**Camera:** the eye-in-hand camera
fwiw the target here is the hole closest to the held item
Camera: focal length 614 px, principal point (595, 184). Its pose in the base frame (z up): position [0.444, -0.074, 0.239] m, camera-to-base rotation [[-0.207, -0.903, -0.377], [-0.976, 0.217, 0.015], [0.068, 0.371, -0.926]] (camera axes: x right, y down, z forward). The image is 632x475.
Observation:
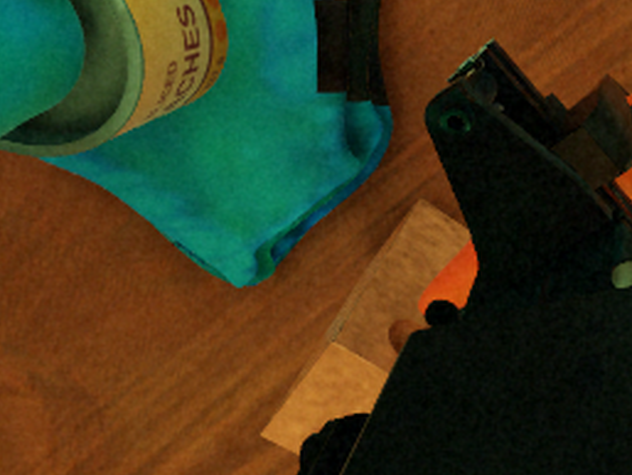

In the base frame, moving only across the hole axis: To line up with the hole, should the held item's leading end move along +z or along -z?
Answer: +z

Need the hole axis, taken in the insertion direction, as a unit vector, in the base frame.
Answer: [-0.63, 0.78, 0.00]

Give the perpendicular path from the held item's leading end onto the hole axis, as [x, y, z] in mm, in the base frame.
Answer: [-3.5, -2.8, 3.4]

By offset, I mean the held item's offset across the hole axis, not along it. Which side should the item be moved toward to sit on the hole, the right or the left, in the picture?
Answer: right

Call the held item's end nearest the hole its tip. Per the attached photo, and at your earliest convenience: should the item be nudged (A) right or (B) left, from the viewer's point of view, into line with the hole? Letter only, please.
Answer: A

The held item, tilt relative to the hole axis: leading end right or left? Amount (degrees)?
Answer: 14 degrees left

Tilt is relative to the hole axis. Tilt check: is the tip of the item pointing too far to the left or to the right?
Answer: left
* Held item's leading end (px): (421, 310)
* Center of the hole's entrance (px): (417, 343)
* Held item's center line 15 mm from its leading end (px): (459, 283)
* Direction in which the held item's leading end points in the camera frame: [-0.80, 0.57, 0.20]
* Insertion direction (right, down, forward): [-0.63, 0.74, 0.25]
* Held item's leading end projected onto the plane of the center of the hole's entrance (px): (406, 329)
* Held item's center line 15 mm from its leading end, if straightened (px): (450, 275)
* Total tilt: 14 degrees
